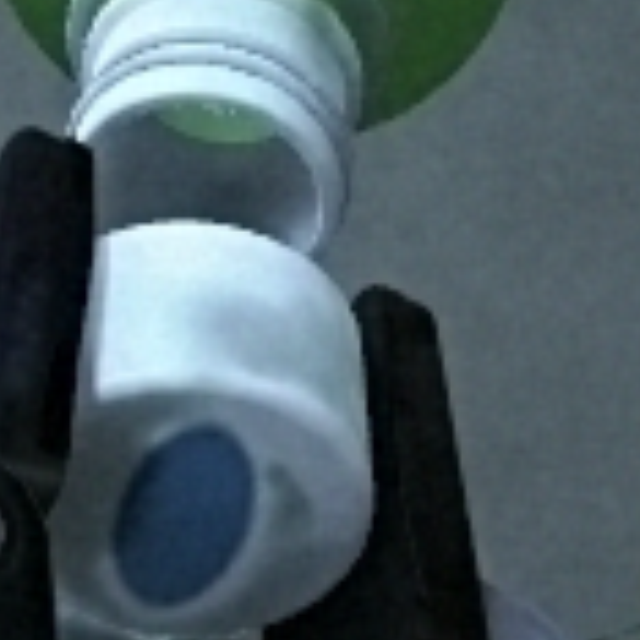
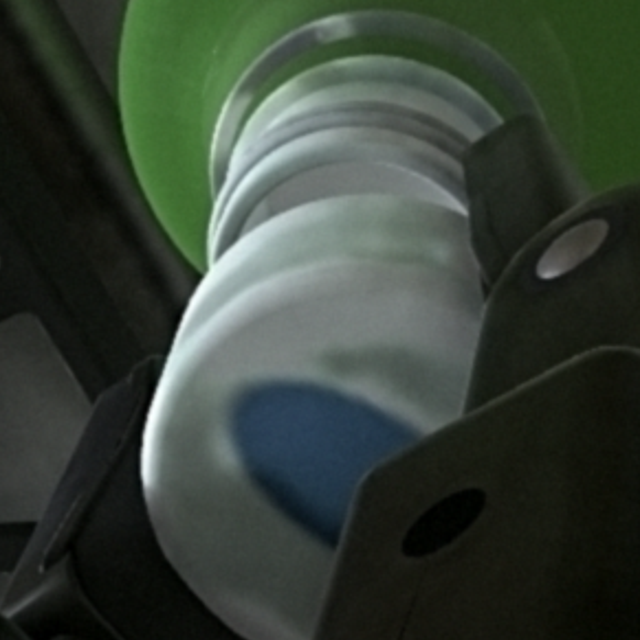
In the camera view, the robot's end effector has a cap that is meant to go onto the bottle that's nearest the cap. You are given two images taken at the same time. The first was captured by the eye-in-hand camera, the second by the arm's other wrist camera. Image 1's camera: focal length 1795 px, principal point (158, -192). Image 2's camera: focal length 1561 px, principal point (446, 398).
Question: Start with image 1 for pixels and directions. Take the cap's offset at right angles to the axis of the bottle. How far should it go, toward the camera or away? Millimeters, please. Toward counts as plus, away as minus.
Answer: +2 mm
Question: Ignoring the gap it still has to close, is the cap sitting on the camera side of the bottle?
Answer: No
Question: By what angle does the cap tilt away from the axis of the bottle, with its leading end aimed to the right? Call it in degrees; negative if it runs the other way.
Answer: -6
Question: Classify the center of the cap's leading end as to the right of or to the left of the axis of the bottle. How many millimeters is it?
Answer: right, 1 mm
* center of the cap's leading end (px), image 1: (184, 356)
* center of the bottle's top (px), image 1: (201, 204)
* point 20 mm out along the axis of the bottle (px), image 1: (177, 363)
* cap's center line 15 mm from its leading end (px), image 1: (183, 498)
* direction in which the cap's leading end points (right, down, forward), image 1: [0.02, -0.47, 0.88]
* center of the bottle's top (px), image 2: (361, 287)
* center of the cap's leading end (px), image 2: (374, 387)
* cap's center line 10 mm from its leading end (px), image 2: (370, 442)
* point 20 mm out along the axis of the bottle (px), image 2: (339, 398)
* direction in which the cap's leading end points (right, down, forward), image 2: [-0.01, -0.39, 0.92]
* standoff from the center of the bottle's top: 17 mm
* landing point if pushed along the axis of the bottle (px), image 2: (388, 296)
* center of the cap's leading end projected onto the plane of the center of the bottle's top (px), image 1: (204, 224)
